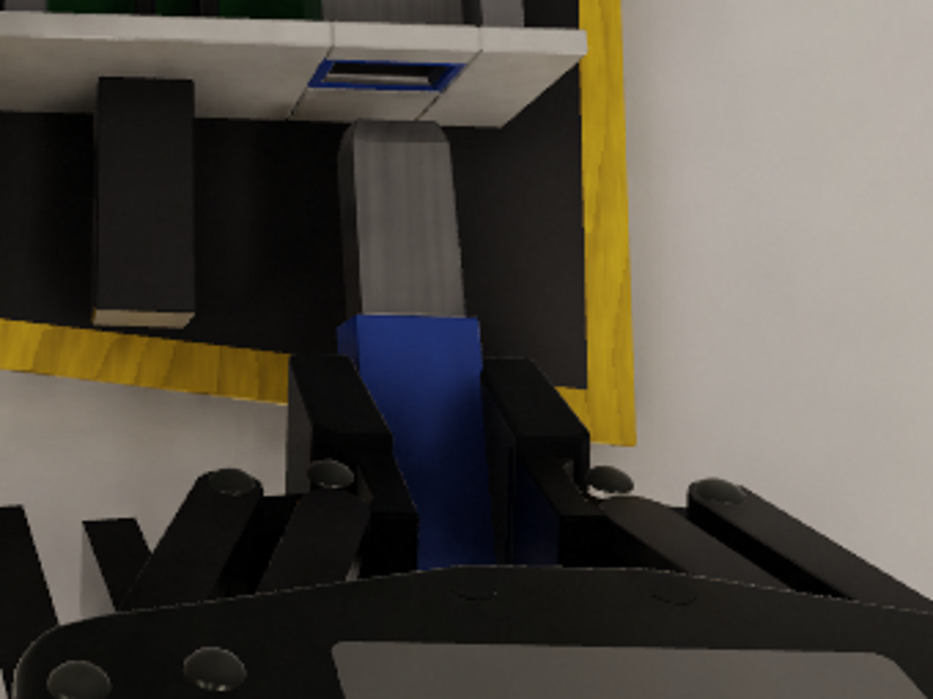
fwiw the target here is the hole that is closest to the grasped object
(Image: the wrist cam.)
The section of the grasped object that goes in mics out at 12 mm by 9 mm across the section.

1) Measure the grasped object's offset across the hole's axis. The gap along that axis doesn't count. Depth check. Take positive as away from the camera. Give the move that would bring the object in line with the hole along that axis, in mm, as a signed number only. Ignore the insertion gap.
-4.2
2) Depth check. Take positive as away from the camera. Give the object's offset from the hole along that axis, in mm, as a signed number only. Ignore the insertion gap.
+4.2
